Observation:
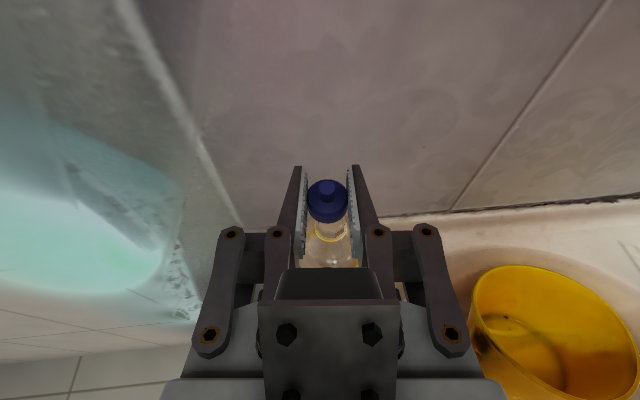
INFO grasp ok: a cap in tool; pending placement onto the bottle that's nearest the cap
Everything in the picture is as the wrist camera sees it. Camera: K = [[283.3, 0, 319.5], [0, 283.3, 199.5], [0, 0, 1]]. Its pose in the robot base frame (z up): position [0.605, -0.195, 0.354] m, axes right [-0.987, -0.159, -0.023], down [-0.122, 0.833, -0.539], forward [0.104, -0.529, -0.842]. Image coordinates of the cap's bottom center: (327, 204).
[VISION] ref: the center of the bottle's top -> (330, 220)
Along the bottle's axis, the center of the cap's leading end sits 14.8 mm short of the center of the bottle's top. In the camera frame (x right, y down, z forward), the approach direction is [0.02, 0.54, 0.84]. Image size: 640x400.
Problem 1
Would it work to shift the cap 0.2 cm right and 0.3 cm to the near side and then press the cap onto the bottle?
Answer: Not yet. Swing the cap's tail end 6 deg to the far side, pivoting on its bottom. Then make that move, and slide it straight on.
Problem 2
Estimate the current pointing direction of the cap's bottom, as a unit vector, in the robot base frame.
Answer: [0.00, -0.11, -0.99]
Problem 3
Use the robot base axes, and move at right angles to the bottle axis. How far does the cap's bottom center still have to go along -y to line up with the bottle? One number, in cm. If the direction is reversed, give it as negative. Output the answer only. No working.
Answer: -0.3
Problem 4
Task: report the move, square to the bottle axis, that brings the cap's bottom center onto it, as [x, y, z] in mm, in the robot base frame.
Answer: [-2.6, 2.6, 0.0]
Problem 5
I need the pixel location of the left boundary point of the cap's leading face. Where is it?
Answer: (307, 204)
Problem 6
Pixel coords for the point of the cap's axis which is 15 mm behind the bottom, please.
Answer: (327, 193)
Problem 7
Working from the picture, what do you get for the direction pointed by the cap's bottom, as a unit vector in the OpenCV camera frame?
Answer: [0.04, 0.45, 0.89]
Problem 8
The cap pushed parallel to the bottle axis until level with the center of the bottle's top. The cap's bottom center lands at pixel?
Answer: (327, 216)
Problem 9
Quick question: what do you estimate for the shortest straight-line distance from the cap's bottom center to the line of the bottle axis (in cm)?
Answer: 0.4
